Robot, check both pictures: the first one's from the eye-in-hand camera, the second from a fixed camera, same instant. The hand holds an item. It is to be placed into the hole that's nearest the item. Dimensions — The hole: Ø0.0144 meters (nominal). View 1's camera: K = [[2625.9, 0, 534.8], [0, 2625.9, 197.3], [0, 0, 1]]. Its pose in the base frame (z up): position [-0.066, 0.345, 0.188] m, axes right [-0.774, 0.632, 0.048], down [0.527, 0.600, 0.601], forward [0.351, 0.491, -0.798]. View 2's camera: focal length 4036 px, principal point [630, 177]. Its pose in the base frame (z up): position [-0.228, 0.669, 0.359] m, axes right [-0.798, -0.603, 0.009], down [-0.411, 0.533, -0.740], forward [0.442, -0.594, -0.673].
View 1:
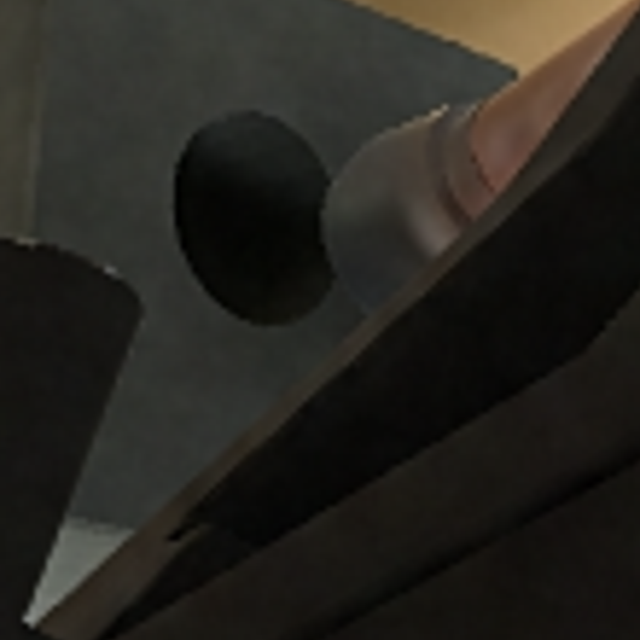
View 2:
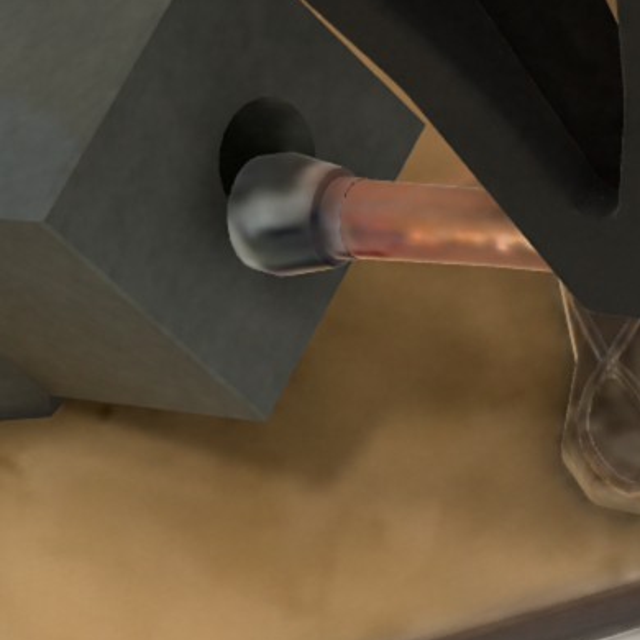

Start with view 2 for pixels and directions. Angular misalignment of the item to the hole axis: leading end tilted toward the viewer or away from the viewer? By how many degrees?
Toward, 14 degrees
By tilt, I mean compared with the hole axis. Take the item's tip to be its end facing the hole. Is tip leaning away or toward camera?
toward
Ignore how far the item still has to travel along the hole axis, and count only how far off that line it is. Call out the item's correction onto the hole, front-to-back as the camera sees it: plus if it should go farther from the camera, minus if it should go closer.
+6 mm
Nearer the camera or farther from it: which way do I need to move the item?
Farther from it.
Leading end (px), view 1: [386, 259]
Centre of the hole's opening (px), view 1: [259, 217]
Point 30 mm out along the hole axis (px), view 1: [592, 114]
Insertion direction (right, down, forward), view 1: [-0.72, 0.21, 0.67]
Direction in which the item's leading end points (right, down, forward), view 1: [-0.61, 0.43, 0.67]
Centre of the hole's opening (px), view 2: [267, 160]
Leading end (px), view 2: [247, 211]
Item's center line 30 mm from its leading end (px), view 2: [472, 226]
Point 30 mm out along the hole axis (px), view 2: [448, 170]
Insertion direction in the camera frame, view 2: [-0.72, -0.04, 0.69]
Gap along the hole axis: 4 mm
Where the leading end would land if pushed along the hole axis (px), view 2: [226, 209]
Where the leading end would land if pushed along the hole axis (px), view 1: [349, 270]
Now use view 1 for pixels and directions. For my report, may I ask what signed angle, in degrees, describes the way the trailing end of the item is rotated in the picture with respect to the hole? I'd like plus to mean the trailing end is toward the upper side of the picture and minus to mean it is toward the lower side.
+14°
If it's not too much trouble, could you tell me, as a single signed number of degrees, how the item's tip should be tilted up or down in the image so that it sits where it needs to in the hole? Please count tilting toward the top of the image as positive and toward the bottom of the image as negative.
+14°
